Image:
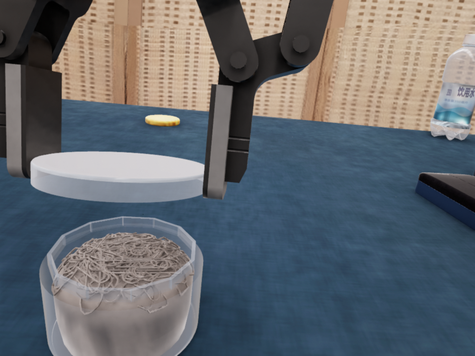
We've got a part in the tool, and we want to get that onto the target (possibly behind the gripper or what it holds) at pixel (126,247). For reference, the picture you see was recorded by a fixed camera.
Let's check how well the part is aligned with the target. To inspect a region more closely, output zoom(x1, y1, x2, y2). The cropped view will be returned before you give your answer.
zoom(0, 100, 240, 340)
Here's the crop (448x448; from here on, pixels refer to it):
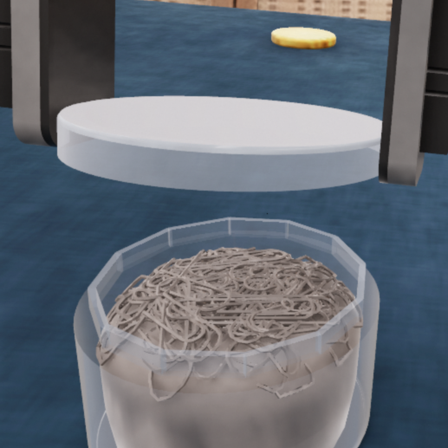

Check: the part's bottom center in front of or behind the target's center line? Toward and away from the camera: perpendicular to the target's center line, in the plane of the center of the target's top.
Behind

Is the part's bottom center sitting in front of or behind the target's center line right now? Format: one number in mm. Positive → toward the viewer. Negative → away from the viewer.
-2.6

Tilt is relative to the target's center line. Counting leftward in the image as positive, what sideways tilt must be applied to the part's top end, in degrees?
2.8°

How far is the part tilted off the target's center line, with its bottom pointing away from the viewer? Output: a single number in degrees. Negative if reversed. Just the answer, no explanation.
-9.3

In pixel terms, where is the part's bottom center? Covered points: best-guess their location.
(235, 152)

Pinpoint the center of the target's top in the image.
(235, 275)

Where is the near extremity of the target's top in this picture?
(236, 357)

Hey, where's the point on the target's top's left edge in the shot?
(89, 284)

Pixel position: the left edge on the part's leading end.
(61, 146)

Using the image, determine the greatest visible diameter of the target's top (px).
277

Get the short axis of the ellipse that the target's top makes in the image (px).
138

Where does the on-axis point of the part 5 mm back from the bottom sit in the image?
(236, 127)

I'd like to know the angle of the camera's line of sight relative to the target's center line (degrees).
59.5

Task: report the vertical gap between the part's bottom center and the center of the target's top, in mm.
25.6

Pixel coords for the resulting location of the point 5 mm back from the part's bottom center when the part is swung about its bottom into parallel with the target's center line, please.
(235, 128)

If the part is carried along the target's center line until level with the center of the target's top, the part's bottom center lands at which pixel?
(236, 268)
